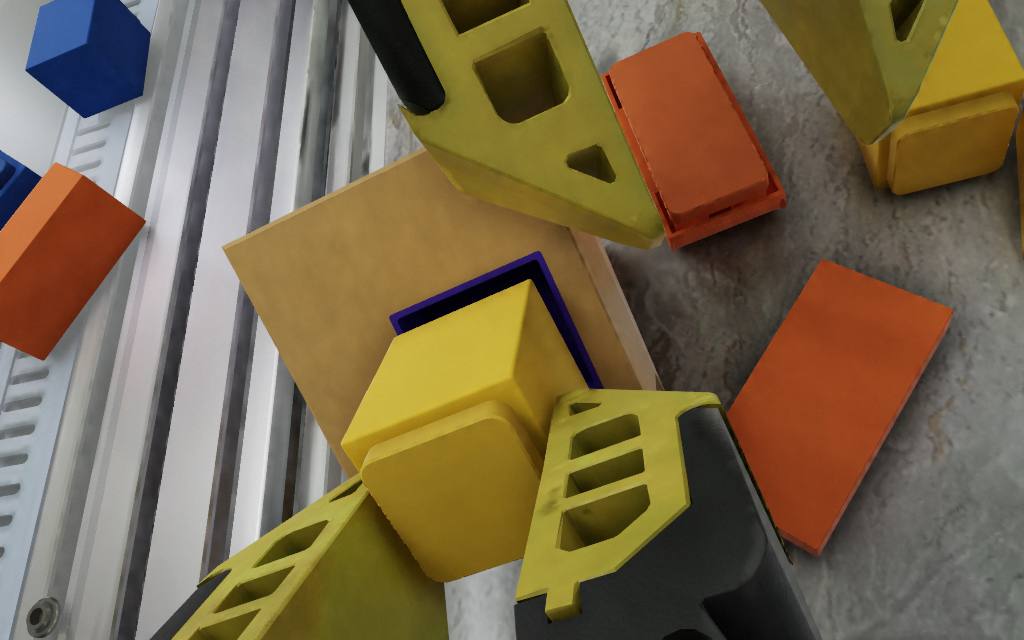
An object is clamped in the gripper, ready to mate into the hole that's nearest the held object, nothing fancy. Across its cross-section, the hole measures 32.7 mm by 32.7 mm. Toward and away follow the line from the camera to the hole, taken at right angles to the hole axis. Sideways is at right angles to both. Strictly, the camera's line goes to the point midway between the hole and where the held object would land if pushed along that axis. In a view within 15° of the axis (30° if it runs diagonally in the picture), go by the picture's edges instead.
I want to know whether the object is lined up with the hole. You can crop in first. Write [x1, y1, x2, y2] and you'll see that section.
[300, 150, 690, 540]
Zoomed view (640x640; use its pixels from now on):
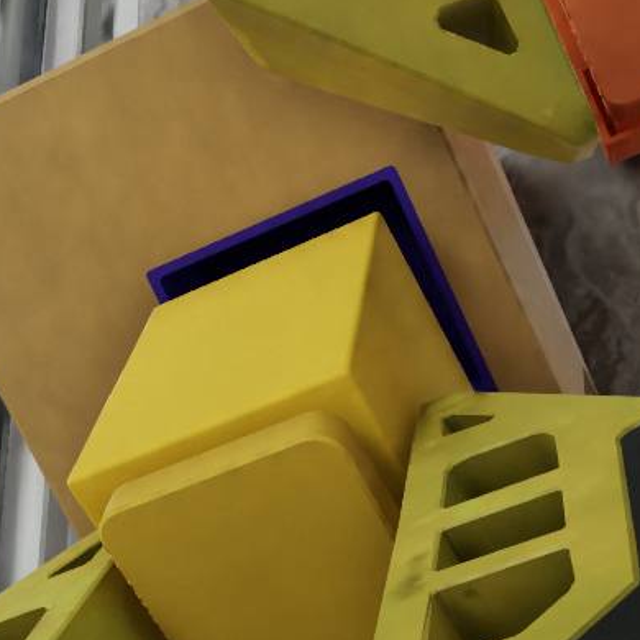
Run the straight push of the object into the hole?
Not yet. Tilt the object's rear end 6.5 deg left and 7.0 deg towards the camera, pivoting on its leading end. Move the object 1 mm left and 2 mm towards the camera. Then push it straight in.
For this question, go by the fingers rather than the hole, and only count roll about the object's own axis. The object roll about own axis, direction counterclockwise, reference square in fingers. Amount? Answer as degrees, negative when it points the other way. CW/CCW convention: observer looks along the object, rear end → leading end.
+0.8
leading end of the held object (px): x=322, y=364
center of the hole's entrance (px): x=326, y=344
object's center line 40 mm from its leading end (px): x=276, y=562
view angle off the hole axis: 21.2 deg
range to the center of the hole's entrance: 16.8 cm
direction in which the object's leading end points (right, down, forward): [0.10, -0.43, 0.90]
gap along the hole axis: 3 mm
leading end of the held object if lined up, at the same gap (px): x=322, y=351
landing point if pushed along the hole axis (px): x=326, y=356
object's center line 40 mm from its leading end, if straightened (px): x=253, y=504
